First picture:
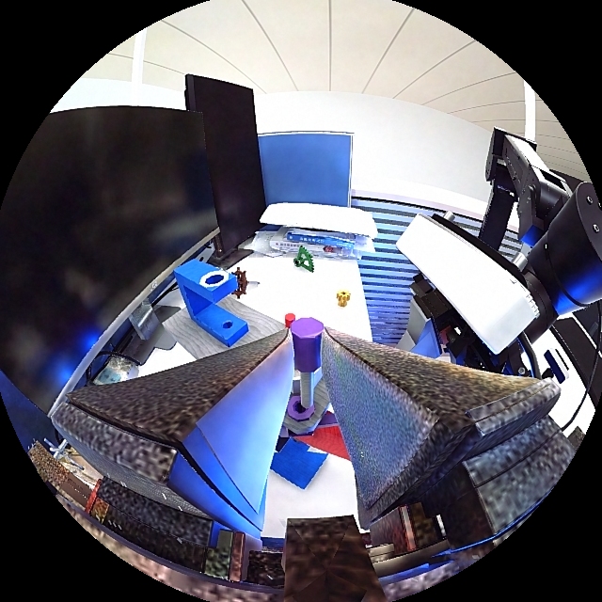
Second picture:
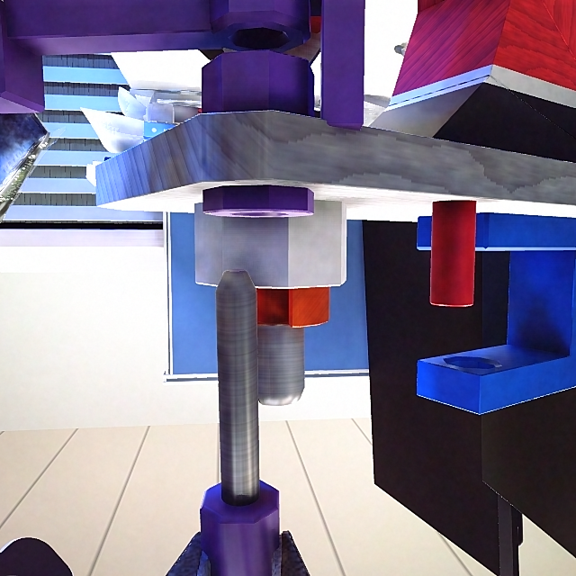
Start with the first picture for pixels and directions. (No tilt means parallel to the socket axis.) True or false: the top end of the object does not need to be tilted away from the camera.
True
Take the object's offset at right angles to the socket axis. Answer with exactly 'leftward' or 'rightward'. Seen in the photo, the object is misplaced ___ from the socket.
rightward
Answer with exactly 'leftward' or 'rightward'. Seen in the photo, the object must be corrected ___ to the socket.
leftward
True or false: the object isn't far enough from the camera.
True
